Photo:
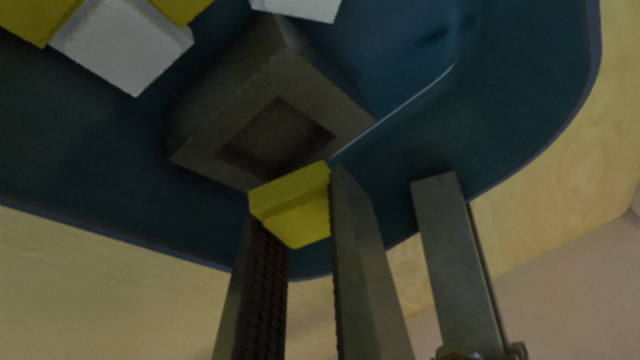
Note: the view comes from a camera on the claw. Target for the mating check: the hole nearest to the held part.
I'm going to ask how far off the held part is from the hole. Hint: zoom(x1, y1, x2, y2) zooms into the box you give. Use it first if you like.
zoom(140, 10, 420, 290)
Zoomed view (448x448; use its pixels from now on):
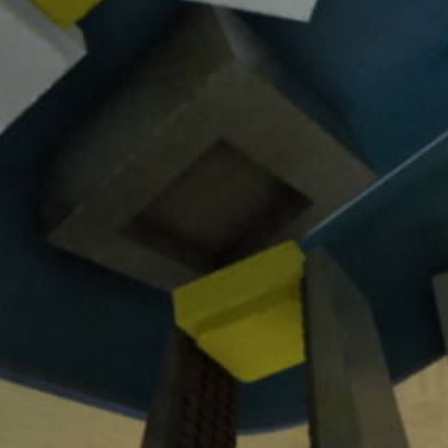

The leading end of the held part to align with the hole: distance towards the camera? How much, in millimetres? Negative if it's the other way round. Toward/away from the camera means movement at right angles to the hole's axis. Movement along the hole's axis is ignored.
10.4

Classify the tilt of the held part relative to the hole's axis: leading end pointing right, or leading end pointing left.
right

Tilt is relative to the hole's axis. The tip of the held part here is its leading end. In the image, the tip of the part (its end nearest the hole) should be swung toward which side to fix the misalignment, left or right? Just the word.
left

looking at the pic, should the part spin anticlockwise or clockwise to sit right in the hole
anticlockwise

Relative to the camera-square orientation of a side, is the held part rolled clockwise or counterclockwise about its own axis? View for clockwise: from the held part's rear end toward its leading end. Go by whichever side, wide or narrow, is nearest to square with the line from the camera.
counterclockwise

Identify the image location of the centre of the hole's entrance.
x=219, y=217

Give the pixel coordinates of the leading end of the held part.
x=259, y=297

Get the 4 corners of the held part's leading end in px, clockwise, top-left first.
x=172, y=289, x=292, y=238, x=338, y=303, x=232, y=345

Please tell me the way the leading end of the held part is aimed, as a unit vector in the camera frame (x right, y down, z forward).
[-0.18, -0.78, 0.60]

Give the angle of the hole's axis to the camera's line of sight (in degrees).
47°

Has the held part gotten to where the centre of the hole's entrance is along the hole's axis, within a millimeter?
no

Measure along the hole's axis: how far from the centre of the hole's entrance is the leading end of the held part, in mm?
20.0 mm

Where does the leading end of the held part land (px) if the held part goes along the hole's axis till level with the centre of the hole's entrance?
x=239, y=239
